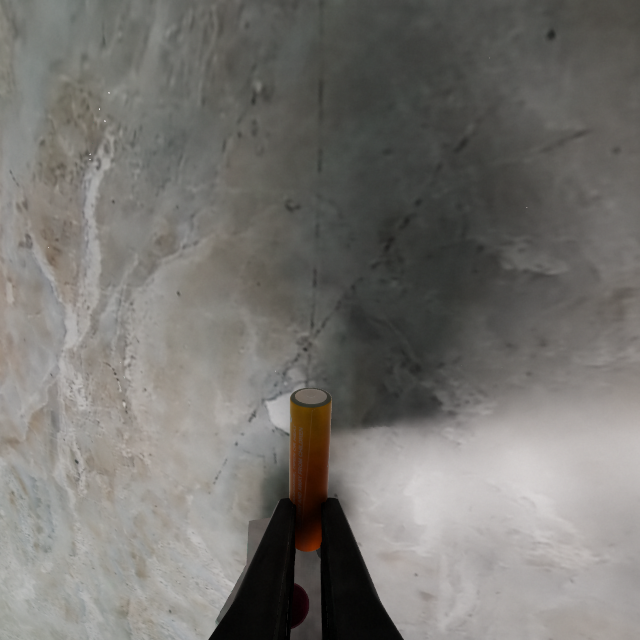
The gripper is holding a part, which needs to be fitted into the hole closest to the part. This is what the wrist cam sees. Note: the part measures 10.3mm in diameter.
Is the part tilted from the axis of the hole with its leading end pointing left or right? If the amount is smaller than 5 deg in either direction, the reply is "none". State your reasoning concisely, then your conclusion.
Leading end at (307, 539)
30 mm back along its center line: (309, 446)
If it were straight, that would be at (310, 446)
The difference has a component of 0.6 px left
At about 3.93 px/mm, that's 0.6 / 3.93 = 0.2 mm
Its rear end leans asin(0.2 / 30) = 0° that way
Answer: none
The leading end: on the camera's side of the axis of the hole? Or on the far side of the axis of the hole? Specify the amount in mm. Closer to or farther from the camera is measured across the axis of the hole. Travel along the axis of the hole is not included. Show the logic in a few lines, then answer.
Leading end at (307, 539), hole at (286, 604)
Gap along the axis ≈ 19.7 mm
Pushed straight in, it lands at (305, 592)
Its miss has a component of 11.8 px away from the camera
Scale that way ≈ 3.62 px/mm
Offset = 11.8 / 3.62 = 3.3 mm
Answer: 3.3 mm to the far side
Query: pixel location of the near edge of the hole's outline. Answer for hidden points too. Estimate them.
(285, 627)
